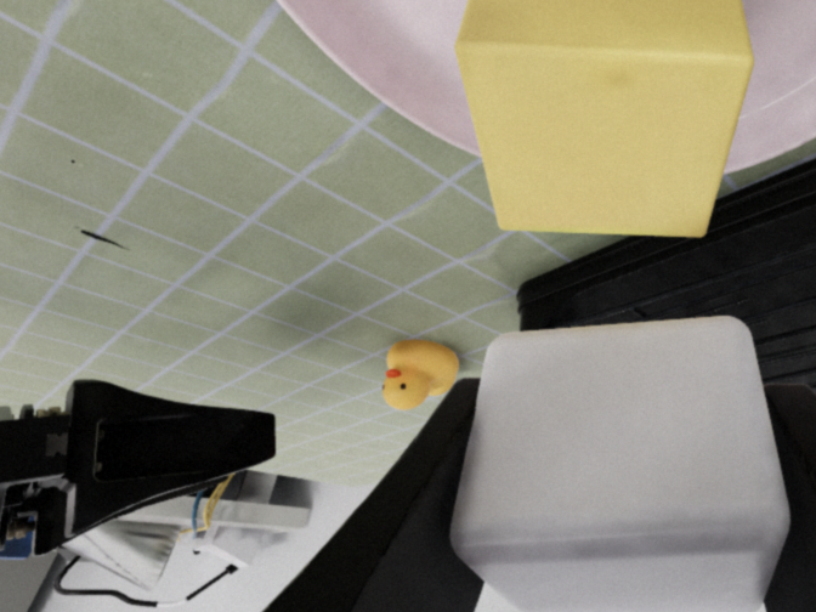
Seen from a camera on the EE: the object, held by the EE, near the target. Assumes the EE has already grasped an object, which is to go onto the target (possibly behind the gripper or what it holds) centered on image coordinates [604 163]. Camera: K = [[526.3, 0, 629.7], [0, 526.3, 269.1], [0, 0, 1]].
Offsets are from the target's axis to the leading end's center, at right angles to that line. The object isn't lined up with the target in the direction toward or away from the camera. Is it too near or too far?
Too far
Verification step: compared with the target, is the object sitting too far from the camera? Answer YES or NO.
YES
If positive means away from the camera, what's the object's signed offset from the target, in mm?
+22.1 mm
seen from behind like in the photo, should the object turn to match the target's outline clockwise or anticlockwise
clockwise
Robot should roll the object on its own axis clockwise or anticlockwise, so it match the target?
clockwise
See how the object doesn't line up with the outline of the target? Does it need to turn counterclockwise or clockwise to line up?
clockwise
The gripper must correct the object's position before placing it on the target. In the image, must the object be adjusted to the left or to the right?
To the left
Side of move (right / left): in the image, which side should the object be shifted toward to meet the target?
Left
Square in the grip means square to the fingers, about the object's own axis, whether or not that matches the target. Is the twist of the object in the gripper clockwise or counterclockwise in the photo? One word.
counterclockwise
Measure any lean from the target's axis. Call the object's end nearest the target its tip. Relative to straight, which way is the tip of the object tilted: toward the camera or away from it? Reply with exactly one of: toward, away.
away
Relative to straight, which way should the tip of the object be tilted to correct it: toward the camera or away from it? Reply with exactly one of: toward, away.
toward
